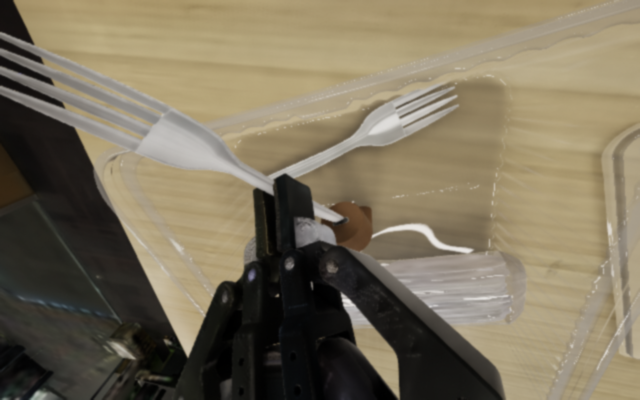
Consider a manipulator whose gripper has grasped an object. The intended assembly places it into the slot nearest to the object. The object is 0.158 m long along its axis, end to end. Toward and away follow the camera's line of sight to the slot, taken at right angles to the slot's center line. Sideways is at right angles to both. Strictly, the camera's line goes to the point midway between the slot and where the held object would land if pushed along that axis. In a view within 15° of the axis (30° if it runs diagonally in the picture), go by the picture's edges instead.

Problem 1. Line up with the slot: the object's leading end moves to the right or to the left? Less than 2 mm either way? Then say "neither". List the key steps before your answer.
Leading end at [340, 219], slot at [340, 221]
Gap along the axis ≈ 1.2 mm
Pushed straight in, it lands at [340, 220]
Its miss has a component of 0.9 px to the right
Scale that way ≈ 1.37 px/mm
Offset = 0.9 / 1.37 = 0.7 mm
=> neither
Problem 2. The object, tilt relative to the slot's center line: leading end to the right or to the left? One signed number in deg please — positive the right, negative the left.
13
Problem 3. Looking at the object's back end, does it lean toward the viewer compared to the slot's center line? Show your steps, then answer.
If it were straight, the object would be seen about 38° from end-on
It's seen about 35° from end-on
Its back end leans 38 - 35 = 3° toward the viewer, so its leading end points away from the viewer
=> Yes
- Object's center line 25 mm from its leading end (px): [319, 210]
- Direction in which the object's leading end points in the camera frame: [0.59, 0.31, 0.74]
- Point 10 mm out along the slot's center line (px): [334, 214]
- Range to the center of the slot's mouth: 17.2 cm
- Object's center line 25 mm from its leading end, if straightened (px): [324, 202]
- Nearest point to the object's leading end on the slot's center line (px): [339, 220]
